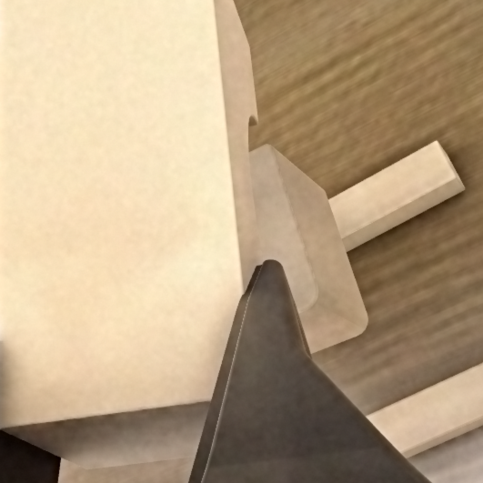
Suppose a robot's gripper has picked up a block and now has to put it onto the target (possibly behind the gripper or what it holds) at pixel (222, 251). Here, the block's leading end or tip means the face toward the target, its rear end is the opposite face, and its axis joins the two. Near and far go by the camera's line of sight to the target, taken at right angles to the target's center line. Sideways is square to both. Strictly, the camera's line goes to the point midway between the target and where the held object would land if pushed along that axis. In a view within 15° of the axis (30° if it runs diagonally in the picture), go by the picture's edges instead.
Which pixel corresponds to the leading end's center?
(173, 245)

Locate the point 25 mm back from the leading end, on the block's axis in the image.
(119, 171)

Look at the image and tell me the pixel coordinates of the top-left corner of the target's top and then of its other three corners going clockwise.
(132, 206), (270, 141), (324, 303), (174, 363)

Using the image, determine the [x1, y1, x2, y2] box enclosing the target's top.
[132, 141, 324, 363]

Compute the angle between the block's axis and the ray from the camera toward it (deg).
27°

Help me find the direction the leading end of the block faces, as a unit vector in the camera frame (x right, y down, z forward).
[0.27, 0.35, 0.90]

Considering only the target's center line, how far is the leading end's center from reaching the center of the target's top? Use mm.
26.8 mm

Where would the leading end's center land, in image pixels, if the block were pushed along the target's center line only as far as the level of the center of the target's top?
(245, 281)

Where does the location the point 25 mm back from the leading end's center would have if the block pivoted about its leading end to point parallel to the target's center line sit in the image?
(80, 200)

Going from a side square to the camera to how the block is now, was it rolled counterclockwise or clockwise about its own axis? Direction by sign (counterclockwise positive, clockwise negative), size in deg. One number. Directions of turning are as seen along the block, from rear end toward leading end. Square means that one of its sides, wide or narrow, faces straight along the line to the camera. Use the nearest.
-29

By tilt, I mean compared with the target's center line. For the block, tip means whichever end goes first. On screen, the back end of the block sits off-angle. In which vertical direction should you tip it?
Down

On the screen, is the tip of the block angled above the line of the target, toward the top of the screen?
No

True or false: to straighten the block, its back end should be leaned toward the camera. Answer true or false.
false

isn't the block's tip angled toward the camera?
no

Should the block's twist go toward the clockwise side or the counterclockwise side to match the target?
counterclockwise

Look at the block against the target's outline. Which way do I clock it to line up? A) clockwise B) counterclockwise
B

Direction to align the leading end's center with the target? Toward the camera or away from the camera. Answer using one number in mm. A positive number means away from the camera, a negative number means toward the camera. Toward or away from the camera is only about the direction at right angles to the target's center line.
6.5

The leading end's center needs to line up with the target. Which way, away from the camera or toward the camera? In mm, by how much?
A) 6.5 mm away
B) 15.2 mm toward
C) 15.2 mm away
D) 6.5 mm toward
A

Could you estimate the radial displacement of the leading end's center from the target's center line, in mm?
7.0 mm
